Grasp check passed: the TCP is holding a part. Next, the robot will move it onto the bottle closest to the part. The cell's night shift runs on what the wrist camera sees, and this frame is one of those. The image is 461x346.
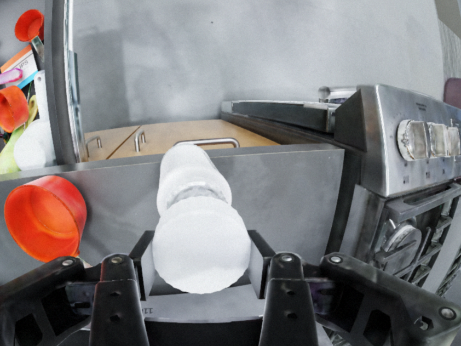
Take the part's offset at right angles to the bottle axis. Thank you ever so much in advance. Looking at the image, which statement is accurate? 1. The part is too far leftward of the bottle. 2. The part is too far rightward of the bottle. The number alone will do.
1
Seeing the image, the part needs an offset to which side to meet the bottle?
The right
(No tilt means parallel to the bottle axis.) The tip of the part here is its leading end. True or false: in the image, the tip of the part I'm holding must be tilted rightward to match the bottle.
False
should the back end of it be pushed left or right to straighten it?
right
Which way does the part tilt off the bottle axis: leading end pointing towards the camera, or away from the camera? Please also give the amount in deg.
7° away
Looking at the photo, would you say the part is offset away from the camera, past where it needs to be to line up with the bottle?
Yes
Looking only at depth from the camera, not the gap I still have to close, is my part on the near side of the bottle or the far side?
It's on the far side.
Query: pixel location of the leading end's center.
(200, 238)
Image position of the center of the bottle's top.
(197, 212)
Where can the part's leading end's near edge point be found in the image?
(190, 196)
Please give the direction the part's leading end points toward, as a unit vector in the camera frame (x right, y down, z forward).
[0.00, -0.25, 0.97]
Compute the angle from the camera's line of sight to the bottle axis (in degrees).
29
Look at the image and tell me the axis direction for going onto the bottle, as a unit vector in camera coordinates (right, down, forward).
[-0.11, -0.34, 0.93]
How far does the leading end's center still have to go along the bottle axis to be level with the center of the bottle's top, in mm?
21.9 mm
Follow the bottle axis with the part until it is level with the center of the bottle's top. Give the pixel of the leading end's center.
(196, 219)
